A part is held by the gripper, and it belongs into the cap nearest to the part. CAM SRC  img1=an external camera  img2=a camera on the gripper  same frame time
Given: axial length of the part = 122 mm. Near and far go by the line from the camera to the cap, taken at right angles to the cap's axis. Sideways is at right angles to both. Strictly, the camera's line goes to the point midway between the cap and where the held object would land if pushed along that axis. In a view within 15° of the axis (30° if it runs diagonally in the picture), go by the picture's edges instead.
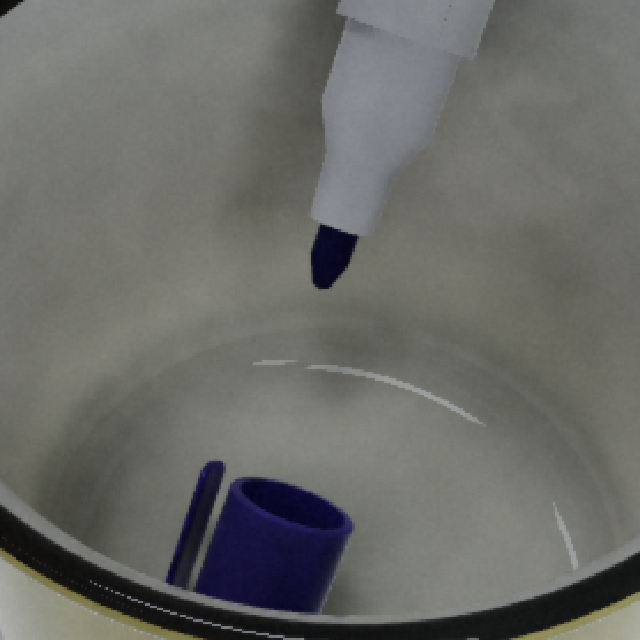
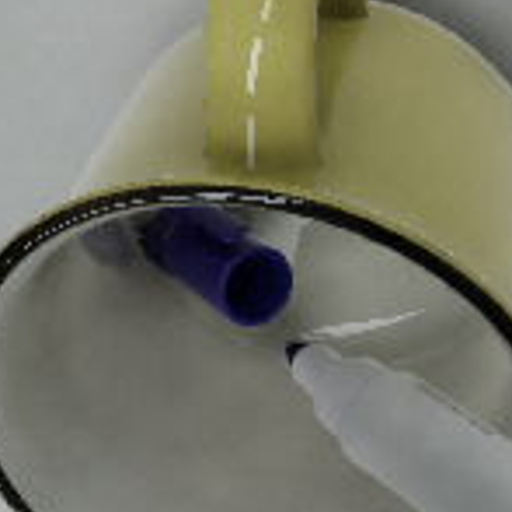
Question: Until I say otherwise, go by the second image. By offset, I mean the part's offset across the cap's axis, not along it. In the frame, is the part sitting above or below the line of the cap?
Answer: Below
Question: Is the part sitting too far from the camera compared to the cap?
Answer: No
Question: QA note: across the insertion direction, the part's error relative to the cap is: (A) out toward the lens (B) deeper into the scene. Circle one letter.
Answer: A
